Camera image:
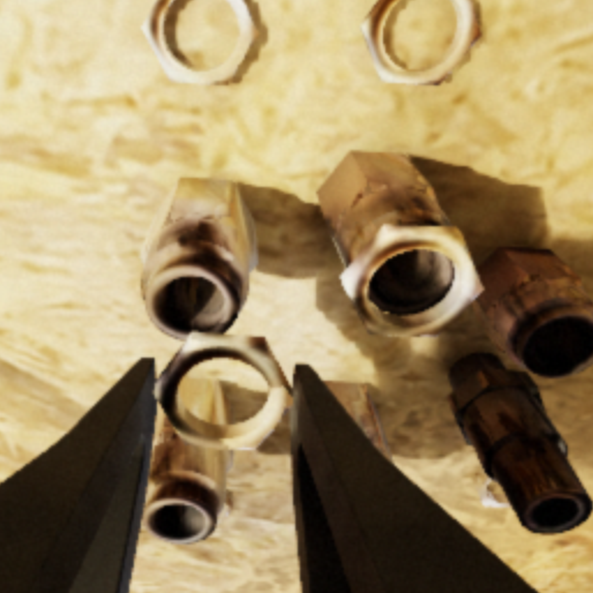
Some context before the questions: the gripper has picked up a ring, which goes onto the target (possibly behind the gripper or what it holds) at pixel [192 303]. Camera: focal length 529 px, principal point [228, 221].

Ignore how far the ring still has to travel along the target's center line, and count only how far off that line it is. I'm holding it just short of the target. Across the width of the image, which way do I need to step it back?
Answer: To the left.

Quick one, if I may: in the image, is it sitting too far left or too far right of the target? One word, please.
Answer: right

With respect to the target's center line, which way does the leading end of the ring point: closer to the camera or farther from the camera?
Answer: farther

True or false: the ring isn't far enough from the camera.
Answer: False
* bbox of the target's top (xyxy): [144, 262, 240, 342]
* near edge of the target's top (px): [195, 262]
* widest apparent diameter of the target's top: 96 px
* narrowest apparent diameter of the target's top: 80 px
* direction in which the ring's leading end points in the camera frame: [0.02, -0.32, 0.95]
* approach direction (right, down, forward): [0.02, -0.44, 0.90]
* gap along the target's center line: 12.9 mm
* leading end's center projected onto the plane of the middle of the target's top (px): [225, 347]
